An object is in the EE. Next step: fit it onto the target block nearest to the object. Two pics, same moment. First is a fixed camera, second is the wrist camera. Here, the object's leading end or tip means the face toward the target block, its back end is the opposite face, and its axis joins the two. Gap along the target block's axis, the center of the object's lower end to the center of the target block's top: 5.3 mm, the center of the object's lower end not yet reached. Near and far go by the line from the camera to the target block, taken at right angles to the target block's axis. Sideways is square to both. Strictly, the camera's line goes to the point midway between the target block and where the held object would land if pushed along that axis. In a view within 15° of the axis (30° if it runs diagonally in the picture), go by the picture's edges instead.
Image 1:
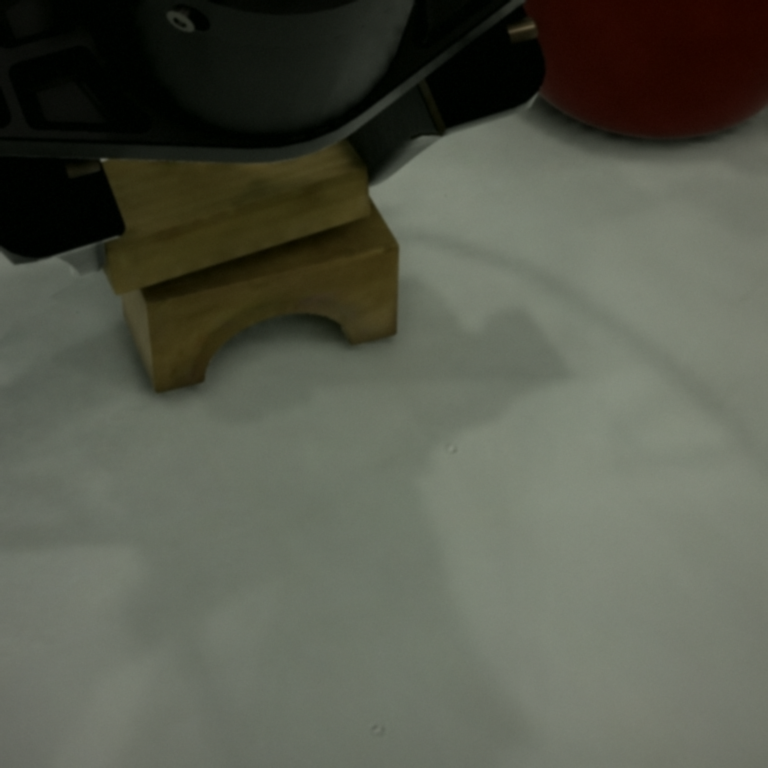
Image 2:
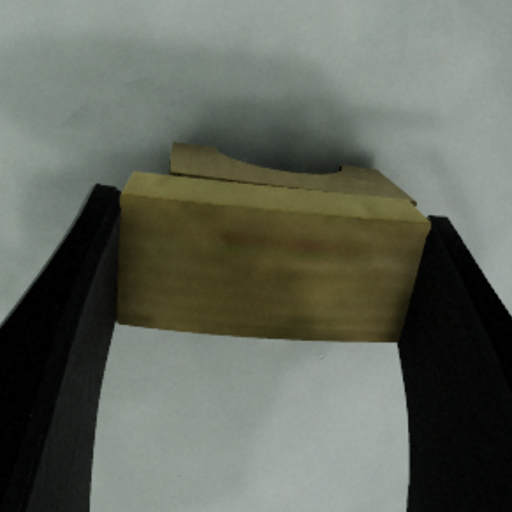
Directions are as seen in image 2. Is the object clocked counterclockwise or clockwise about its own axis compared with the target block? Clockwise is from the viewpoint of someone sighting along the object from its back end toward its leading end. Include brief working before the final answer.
Across its leading end, its midline runs from (129,233) to (394,256)
Matched to the target block, that would run from (129,228) to (393,261)
So it's rolled about 3° counterclockwise
Answer: Counterclockwise
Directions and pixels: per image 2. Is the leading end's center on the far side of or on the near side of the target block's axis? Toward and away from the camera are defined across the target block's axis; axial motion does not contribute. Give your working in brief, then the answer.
Image 2: leading end at (266,247), target block at (289,247)
Image 1: leading end at (224,218), target block at (255,234)
Let g be the gap along the axis, d the offset away from image 2's camera, and s the offset to the right in image 2
s ≈ -4.9 mm
In image 2 it looks -2.0 mm out along the axis: 0.47 g + 0.88 d + 0.04 s = -2.0
In image 1 it looks 3.9 mm out along the axis: 0.77 g - 0.43 d + 0.46 s = 3.9
Solving: g = 5.3 mm, d = -4.9 mm
Answer: Near side
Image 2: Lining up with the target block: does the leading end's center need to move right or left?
Right
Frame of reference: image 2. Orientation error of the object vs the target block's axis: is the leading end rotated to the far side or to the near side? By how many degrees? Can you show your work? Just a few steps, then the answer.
Leading end at (266,247)
10 mm back along its center line: (270,269)
If it were straight, that would be at (274,269)
The difference has a component of 1.5 px to the near side
At about 4.3 px/mm, that's 1.5 / 4.3 = 0.3 mm
Its back end leans asin(0.3 / 10) = 2° that way, so its leading end points to the far side
Answer: Far side, 2 deg
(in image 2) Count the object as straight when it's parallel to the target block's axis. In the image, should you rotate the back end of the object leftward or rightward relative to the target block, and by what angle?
Rightward, 3°
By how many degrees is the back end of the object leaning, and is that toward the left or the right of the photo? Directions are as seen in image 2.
3°, toward the left.
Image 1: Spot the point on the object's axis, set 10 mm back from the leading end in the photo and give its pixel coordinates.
(219,183)
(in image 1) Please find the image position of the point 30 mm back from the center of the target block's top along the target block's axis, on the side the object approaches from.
(251,127)
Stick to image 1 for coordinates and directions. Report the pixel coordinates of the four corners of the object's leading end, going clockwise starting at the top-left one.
(77,220), (323,145), (371,216), (115,297)
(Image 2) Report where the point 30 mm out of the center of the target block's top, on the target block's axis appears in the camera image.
(322,317)
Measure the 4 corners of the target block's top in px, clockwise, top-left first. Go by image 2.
(168,170), (419,201), (388,306), (154,289)
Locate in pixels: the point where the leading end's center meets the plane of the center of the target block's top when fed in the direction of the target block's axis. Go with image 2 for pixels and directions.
(262,237)
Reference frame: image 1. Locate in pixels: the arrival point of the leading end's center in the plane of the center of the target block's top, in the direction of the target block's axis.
(225,236)
